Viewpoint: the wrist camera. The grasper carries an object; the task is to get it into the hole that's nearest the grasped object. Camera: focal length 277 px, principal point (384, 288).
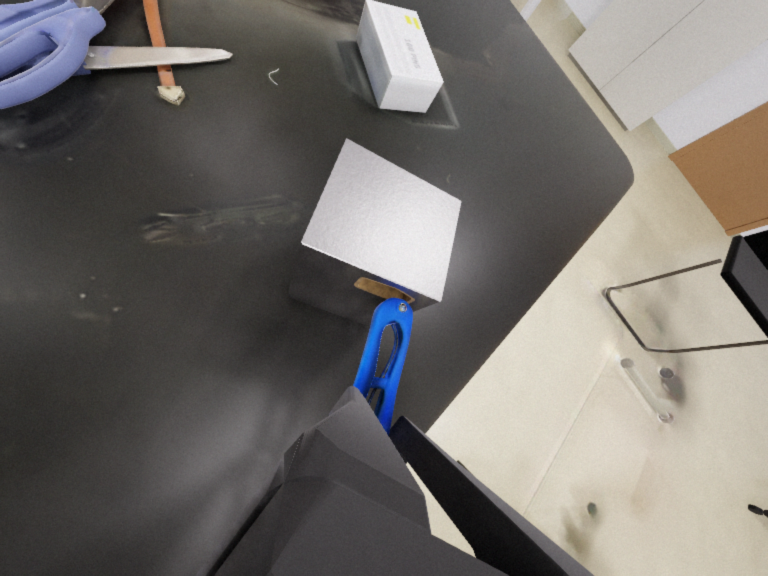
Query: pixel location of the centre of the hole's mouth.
(385, 291)

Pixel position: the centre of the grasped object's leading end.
(398, 299)

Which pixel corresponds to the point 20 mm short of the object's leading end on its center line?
(387, 341)

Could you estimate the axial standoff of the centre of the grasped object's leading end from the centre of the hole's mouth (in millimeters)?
1.3

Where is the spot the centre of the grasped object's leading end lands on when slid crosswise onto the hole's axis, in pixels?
(384, 294)

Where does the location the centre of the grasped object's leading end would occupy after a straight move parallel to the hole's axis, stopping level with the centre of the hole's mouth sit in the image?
(399, 297)

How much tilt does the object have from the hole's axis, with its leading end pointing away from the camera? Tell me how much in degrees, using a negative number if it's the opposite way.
-1

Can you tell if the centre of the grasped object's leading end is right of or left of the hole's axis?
right

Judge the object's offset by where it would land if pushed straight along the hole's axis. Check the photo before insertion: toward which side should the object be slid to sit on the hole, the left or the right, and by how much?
The left, 6.8 mm

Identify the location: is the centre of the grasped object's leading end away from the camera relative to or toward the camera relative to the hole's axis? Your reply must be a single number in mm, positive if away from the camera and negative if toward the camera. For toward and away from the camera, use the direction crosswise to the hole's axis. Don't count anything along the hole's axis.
2.4

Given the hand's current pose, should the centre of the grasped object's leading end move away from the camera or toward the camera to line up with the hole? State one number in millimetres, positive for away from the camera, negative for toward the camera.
-2.4
